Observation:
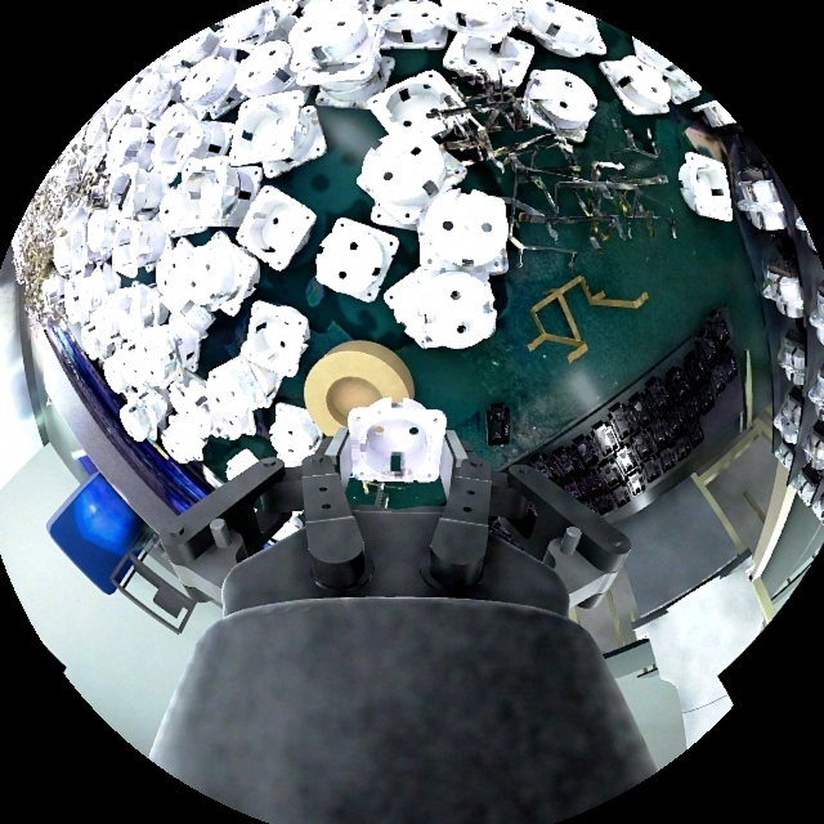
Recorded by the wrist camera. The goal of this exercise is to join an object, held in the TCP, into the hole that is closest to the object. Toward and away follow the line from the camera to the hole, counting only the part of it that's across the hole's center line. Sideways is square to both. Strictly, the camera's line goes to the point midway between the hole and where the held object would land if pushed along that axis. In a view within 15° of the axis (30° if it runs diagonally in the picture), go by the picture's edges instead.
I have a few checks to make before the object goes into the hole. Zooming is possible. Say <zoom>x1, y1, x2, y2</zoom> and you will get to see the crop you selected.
<zoom>310, 290, 600, 580</zoom>
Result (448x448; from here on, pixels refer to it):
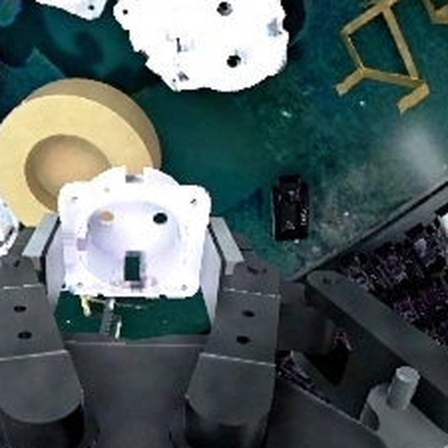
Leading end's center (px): x=133, y=216
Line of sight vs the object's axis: 33°
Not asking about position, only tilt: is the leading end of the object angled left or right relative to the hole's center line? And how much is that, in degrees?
Left, 8°
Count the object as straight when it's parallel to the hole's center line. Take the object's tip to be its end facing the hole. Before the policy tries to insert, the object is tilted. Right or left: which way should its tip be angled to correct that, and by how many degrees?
Right, 8 degrees
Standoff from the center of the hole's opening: 3.58 cm
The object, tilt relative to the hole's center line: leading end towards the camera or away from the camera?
Away
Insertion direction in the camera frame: [0.11, -0.50, 0.86]
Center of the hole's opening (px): x=68, y=177
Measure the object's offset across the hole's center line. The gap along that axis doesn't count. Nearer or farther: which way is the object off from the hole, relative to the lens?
Nearer
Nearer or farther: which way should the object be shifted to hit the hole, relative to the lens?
Farther
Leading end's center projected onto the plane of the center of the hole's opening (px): x=146, y=169
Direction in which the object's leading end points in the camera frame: [-0.04, -0.50, 0.87]
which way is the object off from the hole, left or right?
right
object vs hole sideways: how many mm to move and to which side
29.9 mm, left
